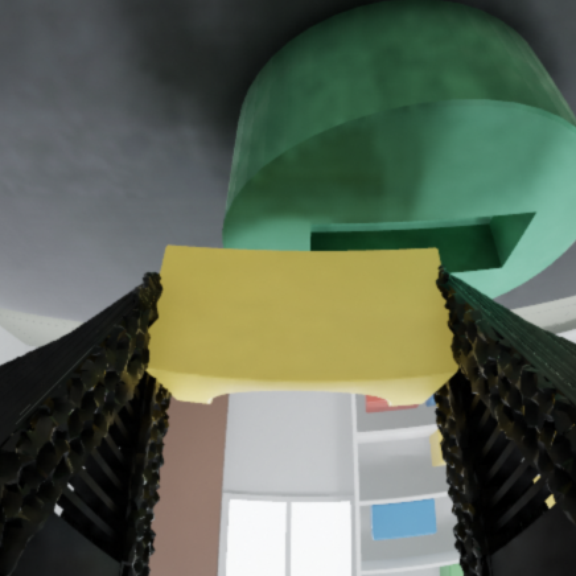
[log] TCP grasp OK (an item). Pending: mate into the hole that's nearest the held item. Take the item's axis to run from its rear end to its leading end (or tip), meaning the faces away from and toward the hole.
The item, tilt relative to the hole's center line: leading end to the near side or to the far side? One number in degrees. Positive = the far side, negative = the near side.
0.2

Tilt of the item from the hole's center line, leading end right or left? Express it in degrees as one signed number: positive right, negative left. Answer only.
0.5

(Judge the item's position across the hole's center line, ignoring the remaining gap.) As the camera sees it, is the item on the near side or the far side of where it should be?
the near side

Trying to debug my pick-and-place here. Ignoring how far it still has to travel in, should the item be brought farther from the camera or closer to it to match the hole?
Farther

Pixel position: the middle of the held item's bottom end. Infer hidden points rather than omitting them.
(301, 279)

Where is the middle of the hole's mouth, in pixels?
(420, 251)

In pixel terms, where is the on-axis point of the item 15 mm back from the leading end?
(300, 338)

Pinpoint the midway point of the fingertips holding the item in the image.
(300, 297)

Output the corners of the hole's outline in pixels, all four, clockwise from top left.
(310, 224), (536, 211), (502, 267), (310, 279)

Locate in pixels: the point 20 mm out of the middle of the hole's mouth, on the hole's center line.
(431, 317)

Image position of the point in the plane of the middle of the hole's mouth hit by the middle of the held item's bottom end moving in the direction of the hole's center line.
(301, 235)
